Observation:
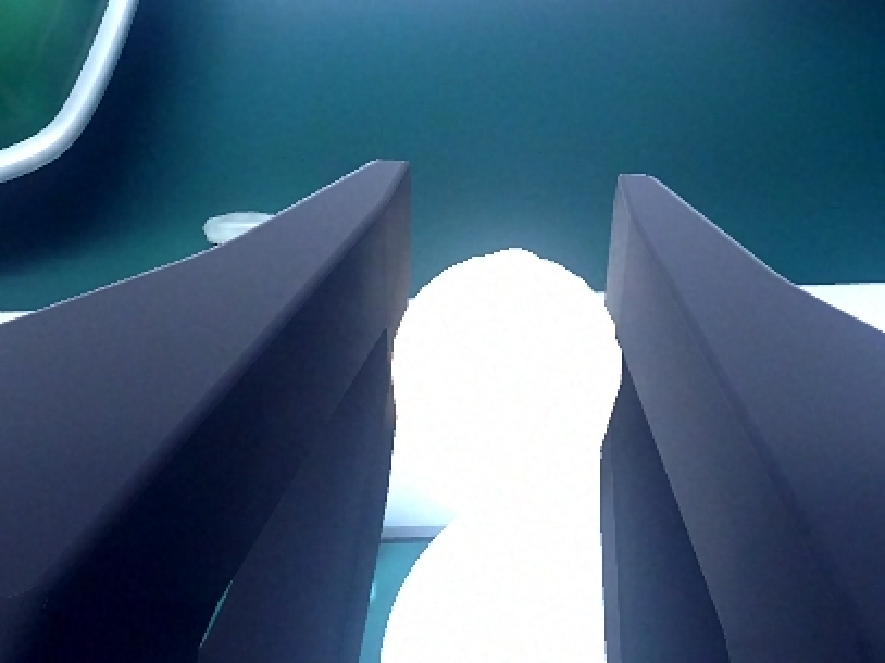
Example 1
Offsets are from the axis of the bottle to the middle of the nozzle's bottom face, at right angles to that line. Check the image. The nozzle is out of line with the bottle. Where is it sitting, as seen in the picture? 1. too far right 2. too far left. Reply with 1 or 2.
2
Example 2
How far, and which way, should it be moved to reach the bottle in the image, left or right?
7.4 mm right
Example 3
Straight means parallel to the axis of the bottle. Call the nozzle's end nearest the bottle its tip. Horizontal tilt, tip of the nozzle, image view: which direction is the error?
Left
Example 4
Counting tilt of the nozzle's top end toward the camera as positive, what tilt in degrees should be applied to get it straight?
-17°
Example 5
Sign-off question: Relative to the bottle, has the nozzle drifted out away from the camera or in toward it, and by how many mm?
Out away from the camera, 3.9 mm
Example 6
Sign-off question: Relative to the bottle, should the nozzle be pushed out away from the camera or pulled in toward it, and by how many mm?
In toward the camera, 3.9 mm
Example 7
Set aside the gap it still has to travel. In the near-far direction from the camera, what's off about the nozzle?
It's too far from the camera.
